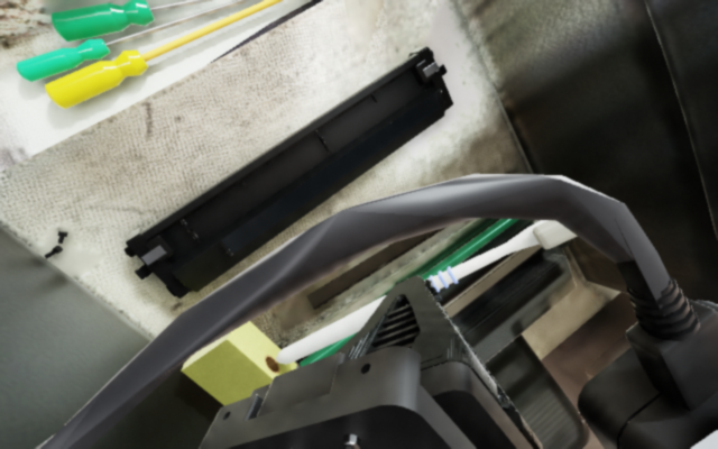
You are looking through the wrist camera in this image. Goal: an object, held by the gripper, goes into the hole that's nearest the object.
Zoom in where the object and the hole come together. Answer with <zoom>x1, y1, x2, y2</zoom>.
<zoom>250, 310, 370, 430</zoom>
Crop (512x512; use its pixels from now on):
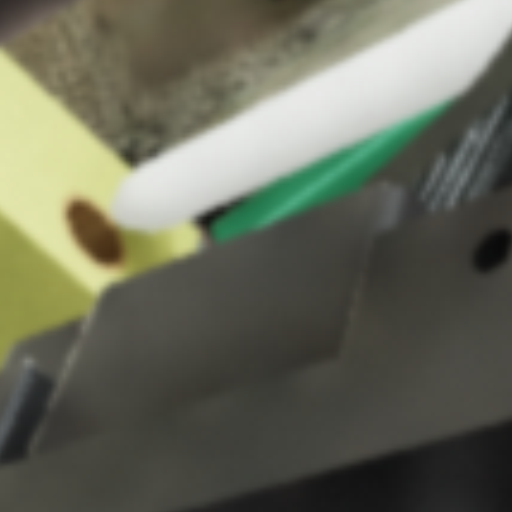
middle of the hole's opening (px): (94, 233)
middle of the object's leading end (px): (118, 215)
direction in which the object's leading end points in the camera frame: [-0.80, 0.49, 0.34]
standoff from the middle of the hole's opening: 7 mm
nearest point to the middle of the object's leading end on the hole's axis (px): (126, 212)
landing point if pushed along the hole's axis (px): (85, 235)
